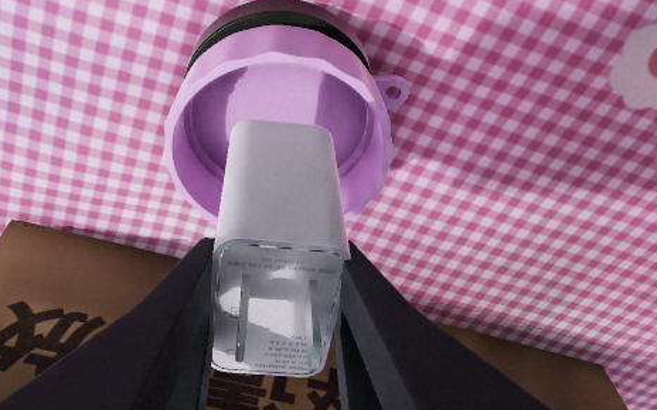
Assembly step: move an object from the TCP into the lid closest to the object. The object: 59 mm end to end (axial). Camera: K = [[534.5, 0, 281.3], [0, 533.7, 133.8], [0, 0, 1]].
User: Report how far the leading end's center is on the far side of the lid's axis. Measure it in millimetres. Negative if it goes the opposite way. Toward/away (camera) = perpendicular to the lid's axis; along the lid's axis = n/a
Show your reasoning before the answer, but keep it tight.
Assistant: Leading end at [275, 182], lid at [278, 157]
Gap along the axis ≈ 15.8 mm
Pushed straight in, it lands at [276, 149]
Its miss has a component of 8.0 px toward the camera
Scale that way ≈ 2.74 px/mm
Offset = 8.0 / 2.74 = 2.9 mm
So: -2.9

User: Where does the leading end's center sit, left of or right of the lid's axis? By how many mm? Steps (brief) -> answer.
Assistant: Leading end at [275, 182], lid at [278, 157]
Gap along the axis ≈ 15.8 mm
Pushed straight in, it lands at [276, 149]
Its miss has a component of 2.0 px left
Scale that way ≈ 3.37 px/mm
Offset = 2.0 / 3.37 = 0.6 mm
So: Left, 0.6 mm

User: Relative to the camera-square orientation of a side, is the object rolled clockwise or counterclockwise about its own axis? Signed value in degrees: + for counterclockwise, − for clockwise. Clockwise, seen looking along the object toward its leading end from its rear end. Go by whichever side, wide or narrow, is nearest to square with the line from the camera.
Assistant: -6

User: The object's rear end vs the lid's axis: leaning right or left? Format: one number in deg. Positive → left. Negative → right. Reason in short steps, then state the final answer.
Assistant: Leading end at [275, 182]
50 mm back along its center line: [273, 342]
If it were straight, that would be at [271, 345]
The difference has a component of 2.0 px right
At about 5.21 px/mm, that's 2.0 / 5.21 = 0.4 mm
Its rear end leans asin(0.4 / 50) = 0° that way
So: 0

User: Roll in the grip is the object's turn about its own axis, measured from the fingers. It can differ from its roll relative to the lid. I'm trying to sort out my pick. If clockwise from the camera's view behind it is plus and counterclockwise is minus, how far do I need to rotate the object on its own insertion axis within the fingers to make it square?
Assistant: -6°

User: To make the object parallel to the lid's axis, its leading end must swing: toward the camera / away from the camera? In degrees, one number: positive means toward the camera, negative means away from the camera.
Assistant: 1

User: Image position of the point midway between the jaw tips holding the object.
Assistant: [275, 260]

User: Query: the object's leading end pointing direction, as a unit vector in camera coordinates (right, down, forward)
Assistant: [0.00, -0.54, 0.84]
